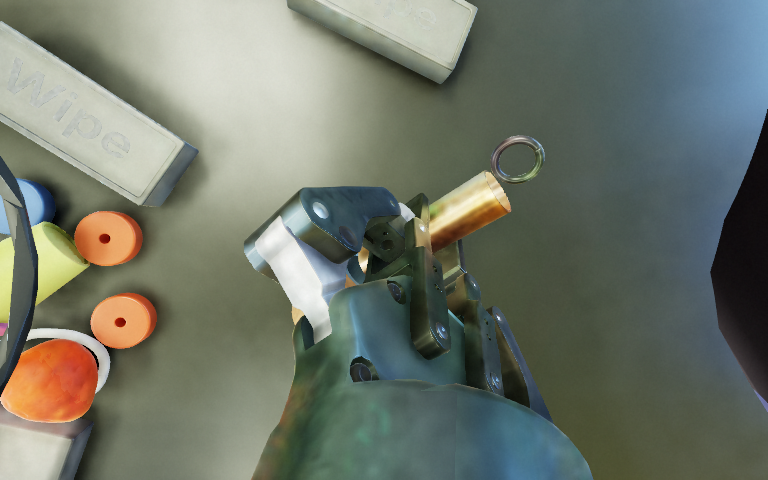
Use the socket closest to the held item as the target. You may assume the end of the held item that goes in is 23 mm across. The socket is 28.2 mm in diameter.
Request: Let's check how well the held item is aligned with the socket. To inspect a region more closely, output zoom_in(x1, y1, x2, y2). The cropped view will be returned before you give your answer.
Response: zoom_in(260, 130, 490, 360)
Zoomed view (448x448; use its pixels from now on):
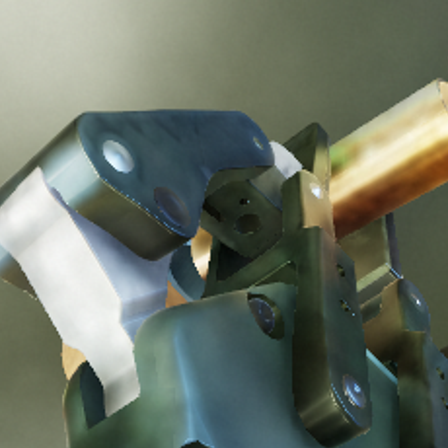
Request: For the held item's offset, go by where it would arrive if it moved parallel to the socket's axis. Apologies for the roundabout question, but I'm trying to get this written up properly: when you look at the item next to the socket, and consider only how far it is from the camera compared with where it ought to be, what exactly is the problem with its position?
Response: It's too far from the camera
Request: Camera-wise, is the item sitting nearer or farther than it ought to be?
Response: farther
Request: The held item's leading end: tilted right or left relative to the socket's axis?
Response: left
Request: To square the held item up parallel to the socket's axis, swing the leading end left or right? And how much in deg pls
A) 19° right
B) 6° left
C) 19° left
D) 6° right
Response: A
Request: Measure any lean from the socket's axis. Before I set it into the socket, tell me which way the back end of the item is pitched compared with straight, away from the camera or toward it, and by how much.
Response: Toward the camera by 6°
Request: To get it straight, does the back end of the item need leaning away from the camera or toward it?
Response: Away from the camera
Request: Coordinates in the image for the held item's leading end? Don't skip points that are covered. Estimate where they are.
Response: (218, 261)
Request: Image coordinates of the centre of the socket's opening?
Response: (210, 278)
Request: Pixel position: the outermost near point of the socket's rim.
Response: (194, 300)
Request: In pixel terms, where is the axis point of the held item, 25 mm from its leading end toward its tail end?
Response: (281, 225)
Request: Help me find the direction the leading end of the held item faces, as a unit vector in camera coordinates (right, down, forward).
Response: [-0.73, 0.45, 0.52]
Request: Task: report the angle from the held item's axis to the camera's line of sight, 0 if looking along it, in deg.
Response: 55
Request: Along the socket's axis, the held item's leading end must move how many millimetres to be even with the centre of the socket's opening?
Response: 4.1 mm
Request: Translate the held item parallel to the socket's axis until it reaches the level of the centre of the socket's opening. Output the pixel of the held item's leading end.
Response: (212, 270)
